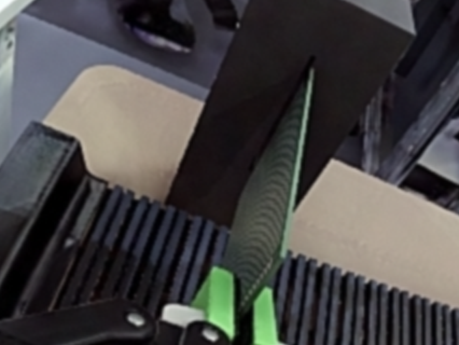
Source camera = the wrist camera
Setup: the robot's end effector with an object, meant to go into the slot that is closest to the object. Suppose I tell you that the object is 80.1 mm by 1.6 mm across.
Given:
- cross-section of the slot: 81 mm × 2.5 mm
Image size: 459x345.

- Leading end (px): [274, 136]
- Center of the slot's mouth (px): [278, 118]
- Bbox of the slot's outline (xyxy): [247, 55, 316, 171]
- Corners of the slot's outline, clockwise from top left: [311, 55], [316, 57], [251, 171], [247, 169]
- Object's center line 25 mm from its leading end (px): [267, 165]
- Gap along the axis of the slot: 11.4 mm
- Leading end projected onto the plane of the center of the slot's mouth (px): [278, 121]
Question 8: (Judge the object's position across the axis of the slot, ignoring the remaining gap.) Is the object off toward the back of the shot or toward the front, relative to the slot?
Toward the back
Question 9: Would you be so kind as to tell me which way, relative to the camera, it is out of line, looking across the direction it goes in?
Away from the camera
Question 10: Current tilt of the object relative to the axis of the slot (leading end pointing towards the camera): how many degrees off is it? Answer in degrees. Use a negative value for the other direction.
-9
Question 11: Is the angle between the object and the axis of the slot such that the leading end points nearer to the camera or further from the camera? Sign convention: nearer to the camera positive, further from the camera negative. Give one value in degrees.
-9
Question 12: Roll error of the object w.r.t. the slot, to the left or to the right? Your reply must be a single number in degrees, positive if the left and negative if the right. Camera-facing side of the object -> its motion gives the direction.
-1
